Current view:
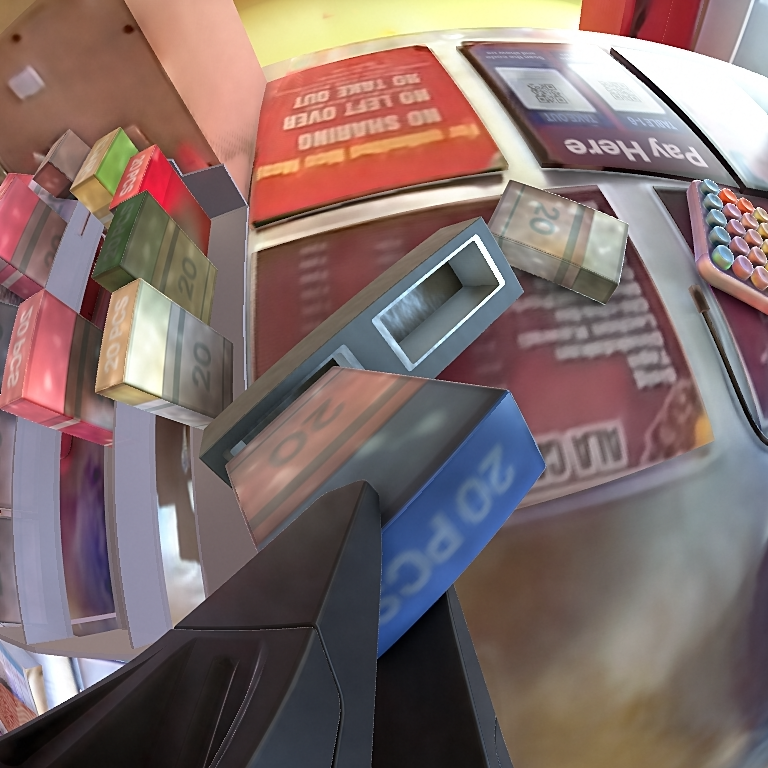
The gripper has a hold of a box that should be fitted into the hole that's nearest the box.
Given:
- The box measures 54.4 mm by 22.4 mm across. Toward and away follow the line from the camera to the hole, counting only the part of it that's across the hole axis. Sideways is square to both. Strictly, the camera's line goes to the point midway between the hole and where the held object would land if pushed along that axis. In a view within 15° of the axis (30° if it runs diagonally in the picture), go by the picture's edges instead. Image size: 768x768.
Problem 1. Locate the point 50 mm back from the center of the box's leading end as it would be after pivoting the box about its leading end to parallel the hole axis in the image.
(335, 499)
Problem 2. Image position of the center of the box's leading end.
(299, 436)
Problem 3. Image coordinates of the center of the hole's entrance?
(304, 424)
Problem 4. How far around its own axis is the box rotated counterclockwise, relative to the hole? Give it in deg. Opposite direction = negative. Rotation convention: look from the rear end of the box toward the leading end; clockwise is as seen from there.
-2
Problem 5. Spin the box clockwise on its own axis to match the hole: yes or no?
no
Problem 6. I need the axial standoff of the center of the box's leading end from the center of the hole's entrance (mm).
6.3 mm
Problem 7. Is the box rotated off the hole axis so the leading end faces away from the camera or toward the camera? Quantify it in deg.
away, 2°
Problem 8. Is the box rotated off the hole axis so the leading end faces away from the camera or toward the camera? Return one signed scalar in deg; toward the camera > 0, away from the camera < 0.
-2
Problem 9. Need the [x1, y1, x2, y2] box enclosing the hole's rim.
[229, 351, 377, 492]
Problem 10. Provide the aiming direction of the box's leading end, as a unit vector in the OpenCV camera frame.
[-0.48, -0.09, 0.87]
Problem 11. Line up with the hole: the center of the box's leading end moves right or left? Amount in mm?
right, 4.2 mm
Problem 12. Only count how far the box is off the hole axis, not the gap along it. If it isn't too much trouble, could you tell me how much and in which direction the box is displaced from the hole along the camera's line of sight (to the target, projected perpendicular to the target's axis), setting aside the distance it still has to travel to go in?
0.7 mm away from the camera
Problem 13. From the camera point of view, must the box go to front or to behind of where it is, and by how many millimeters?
To front, 0.7 mm
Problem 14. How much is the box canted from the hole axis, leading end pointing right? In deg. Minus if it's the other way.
-8
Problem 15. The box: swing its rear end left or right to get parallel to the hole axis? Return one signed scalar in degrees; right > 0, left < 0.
-8
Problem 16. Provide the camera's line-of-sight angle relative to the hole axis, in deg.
20°
